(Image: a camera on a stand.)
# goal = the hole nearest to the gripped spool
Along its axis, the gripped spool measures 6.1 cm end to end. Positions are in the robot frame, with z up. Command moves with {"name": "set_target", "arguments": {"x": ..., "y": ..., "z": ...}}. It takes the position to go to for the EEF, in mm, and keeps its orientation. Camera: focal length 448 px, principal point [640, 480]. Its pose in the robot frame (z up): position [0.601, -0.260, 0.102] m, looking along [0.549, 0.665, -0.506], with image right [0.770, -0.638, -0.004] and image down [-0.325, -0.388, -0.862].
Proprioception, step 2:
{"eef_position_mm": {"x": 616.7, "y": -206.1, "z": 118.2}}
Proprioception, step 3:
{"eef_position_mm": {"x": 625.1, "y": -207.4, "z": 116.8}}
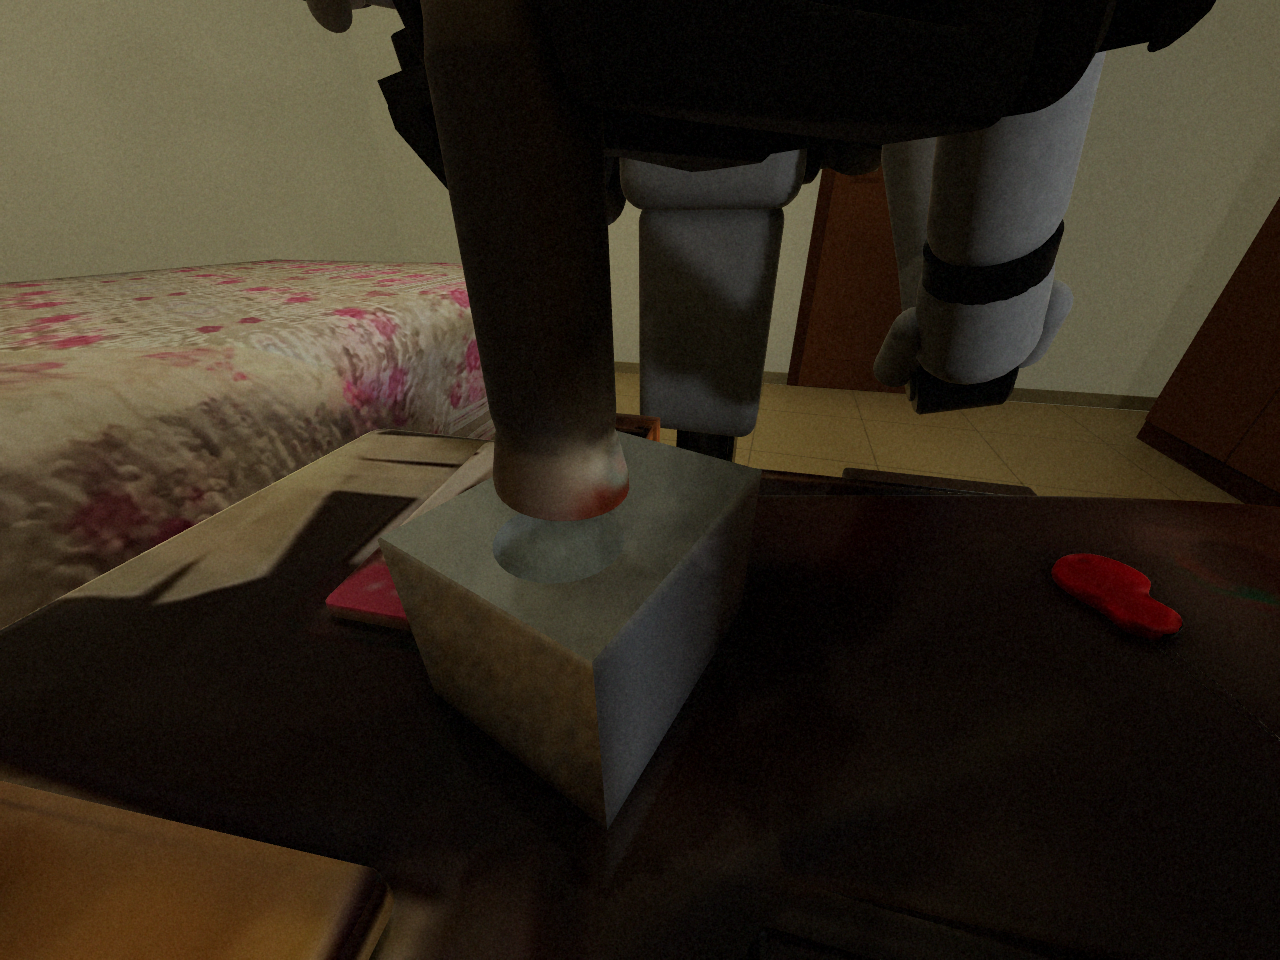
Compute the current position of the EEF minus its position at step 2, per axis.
{"x": 8.4, "y": -1.3, "z": -1.4}
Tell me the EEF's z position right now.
116.8 mm
